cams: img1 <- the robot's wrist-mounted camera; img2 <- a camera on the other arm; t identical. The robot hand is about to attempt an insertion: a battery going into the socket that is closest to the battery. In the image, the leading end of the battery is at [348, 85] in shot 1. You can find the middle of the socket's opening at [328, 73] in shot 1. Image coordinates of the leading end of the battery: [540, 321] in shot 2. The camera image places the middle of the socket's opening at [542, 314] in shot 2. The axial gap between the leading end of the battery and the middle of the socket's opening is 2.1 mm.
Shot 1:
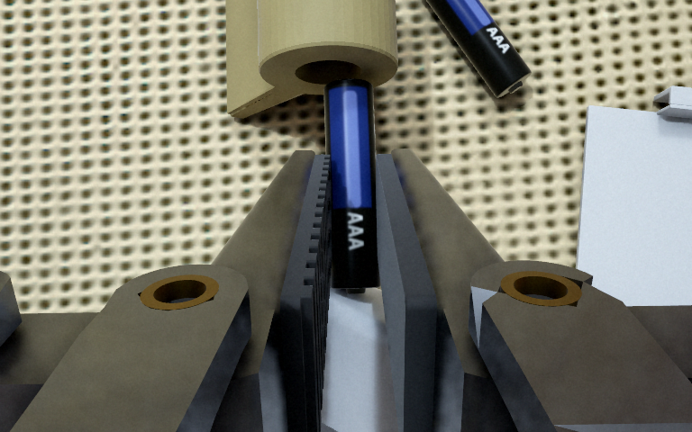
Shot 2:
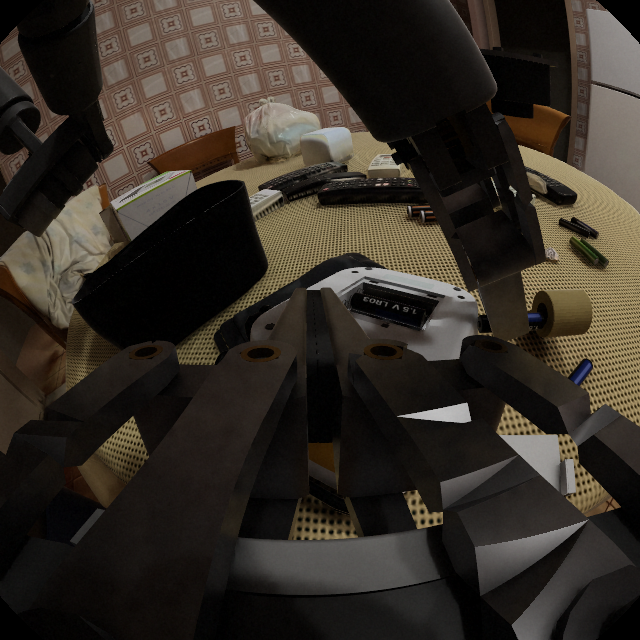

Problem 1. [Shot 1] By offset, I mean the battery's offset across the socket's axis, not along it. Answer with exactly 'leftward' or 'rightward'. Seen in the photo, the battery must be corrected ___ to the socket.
leftward
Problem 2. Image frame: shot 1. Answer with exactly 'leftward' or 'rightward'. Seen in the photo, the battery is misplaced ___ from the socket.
rightward
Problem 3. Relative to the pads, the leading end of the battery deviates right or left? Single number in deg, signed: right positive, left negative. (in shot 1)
-1
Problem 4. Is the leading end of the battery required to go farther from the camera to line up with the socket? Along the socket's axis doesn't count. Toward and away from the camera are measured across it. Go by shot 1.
no
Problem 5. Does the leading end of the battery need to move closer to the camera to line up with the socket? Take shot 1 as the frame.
yes
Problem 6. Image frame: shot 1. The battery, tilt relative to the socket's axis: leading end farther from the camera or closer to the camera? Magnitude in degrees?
1 degree farther
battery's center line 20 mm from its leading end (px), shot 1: [351, 177]
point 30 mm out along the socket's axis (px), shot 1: [333, 214]
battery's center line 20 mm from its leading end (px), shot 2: [514, 322]
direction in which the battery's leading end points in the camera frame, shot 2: [0.98, -0.04, -0.21]
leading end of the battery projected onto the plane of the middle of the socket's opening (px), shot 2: [543, 321]
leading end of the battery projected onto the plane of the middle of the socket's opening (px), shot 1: [348, 75]
